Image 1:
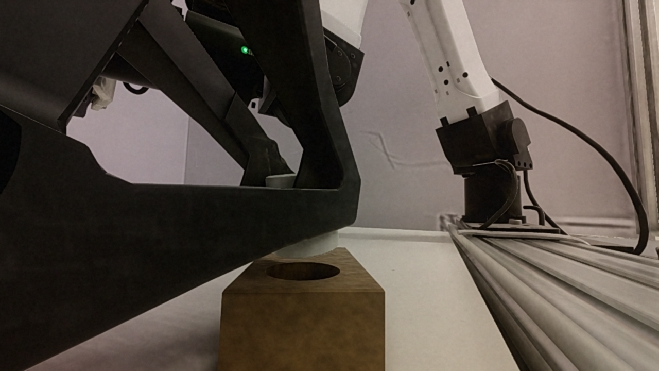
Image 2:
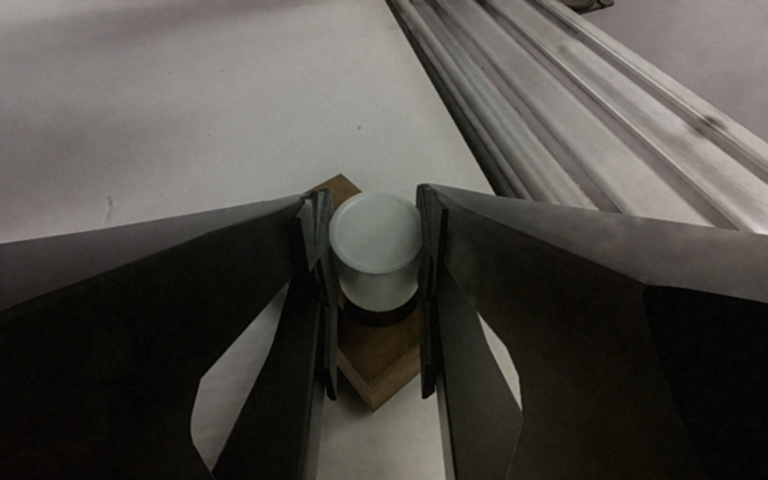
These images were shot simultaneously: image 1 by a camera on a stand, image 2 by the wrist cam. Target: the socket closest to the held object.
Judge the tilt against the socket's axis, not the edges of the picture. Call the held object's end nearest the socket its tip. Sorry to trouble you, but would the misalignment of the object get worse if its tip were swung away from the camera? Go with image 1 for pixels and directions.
Yes
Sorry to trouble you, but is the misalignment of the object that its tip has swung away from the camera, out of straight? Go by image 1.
Yes
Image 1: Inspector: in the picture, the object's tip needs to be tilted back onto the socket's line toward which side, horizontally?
Left
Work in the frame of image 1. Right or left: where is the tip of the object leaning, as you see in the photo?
right
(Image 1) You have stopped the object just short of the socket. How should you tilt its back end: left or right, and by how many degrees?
Right, 7°
